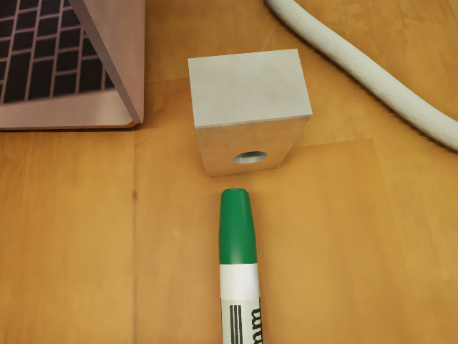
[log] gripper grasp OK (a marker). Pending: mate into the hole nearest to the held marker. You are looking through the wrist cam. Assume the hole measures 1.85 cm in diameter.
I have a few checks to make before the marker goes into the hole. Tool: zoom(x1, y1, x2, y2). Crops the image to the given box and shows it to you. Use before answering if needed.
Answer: zoom(130, 100, 350, 320)
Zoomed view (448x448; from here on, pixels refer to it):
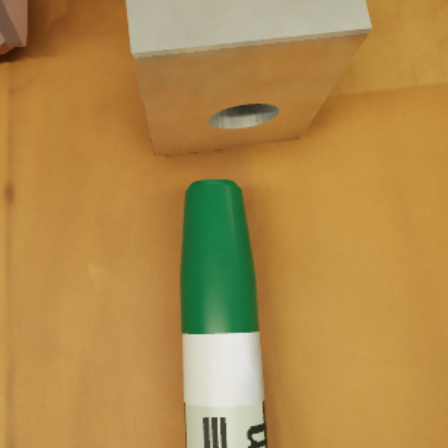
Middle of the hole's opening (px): [243, 117]
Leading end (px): [213, 184]
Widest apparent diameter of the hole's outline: 72 px
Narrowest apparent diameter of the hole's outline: 23 px
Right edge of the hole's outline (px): [279, 111]
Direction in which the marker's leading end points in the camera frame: [-0.03, -0.96, 0.28]
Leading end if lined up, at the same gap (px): [254, 182]
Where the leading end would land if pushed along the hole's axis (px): [203, 116]
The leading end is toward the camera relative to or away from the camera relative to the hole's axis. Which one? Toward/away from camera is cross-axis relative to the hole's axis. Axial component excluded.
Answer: Toward
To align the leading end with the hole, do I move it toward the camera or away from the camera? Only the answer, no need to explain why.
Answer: Away
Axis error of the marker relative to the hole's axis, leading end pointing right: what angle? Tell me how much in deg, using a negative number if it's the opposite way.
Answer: +6
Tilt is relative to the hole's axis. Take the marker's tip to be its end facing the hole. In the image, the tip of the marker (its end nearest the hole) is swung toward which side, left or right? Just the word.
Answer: right
